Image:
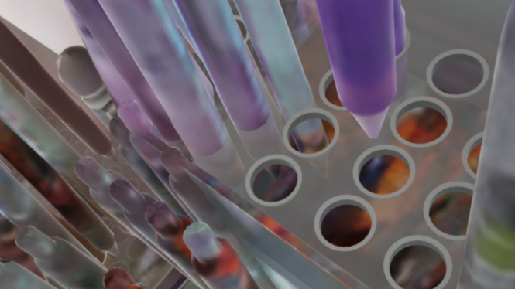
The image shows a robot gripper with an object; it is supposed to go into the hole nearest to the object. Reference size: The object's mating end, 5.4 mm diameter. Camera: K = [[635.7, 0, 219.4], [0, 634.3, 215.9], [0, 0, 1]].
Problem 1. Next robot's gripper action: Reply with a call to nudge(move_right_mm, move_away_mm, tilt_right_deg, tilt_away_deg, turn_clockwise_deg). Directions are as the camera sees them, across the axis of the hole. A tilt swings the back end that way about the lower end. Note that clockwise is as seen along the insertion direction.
nudge(1.0, 1.2, 0, -1, 0)
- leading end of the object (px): [373, 137]
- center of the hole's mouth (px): [383, 171]
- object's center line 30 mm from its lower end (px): [359, 38]
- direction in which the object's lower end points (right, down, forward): [0.28, 0.42, 0.86]
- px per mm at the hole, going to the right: 4.6
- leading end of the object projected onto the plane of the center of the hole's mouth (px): [379, 176]
